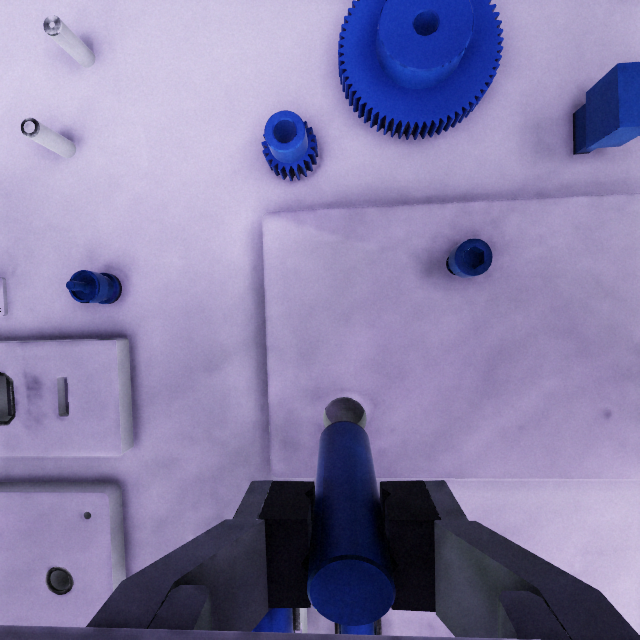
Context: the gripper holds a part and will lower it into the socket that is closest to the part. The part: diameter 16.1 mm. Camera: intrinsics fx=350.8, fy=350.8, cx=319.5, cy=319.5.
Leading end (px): (344, 443)
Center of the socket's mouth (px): (344, 418)
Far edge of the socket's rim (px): (344, 439)
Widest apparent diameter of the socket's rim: 43 px
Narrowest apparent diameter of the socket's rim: 42 px
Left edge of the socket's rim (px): (323, 418)
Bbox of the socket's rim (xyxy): [323, 397, 366, 439]
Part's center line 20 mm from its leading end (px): (346, 485)
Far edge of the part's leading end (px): (344, 465)
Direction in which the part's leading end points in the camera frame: [0.05, -0.21, 0.98]
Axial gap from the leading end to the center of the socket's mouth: 26.0 mm
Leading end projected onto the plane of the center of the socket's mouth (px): (344, 417)
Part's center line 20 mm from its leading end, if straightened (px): (344, 472)
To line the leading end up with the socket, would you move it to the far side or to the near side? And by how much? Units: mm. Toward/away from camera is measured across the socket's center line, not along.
0.4 mm to the far side
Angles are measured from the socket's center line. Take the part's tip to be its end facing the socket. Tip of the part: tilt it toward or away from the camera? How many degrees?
Away, 10°
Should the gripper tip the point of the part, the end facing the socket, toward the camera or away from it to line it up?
Away from it
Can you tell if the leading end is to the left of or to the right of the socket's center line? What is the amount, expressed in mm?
0.1 mm left
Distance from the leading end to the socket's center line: 0.4 mm
